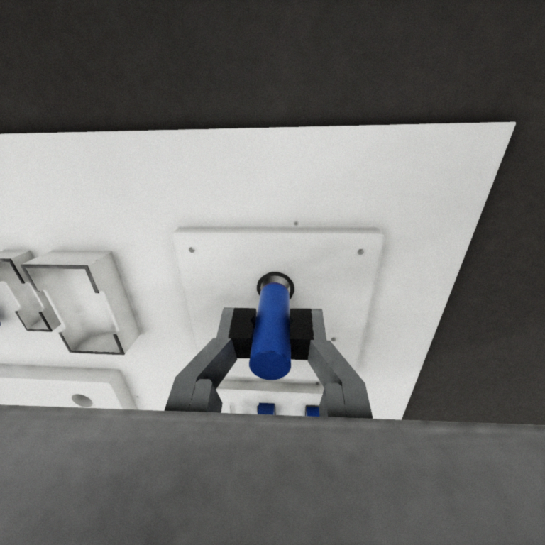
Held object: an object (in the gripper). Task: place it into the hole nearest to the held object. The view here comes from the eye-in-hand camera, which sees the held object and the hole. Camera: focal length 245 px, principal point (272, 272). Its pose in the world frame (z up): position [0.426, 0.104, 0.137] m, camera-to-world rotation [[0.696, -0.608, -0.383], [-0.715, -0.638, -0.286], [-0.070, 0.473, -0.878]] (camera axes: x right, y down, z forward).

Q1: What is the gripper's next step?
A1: It's lined up and straight, so push it straight in.
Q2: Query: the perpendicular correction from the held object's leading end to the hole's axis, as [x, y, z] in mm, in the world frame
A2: [-0.1, 0.0, 0.0]
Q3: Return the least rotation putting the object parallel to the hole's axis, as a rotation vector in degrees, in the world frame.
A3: [-1, -1, 0]
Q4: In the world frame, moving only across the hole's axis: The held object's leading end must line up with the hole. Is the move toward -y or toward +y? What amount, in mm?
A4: 0 mm
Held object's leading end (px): (274, 294)
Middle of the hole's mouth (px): (275, 288)
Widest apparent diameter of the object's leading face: 29 px
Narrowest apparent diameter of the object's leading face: 24 px
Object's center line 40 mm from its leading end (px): (270, 348)
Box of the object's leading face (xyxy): [260, 281, 289, 305]
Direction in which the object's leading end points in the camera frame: [0.05, -0.48, 0.88]
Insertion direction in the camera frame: [0.07, -0.47, 0.88]
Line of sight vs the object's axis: 34°
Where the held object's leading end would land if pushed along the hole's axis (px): (275, 288)
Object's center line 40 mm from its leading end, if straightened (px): (268, 347)
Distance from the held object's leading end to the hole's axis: 0 mm
